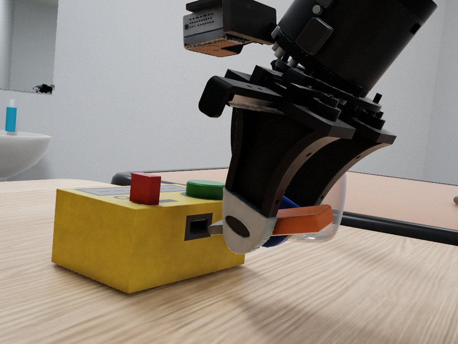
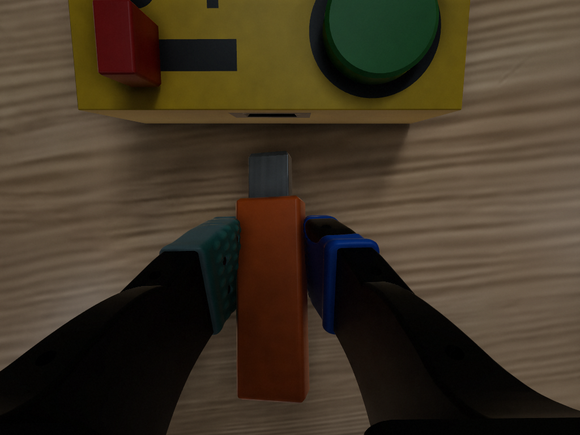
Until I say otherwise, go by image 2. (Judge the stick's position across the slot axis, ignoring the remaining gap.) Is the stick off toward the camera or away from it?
toward

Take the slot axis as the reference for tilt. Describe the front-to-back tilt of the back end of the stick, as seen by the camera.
Leaning toward the camera

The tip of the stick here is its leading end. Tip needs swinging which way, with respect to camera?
Toward the camera.

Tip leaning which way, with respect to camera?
Away from the camera.
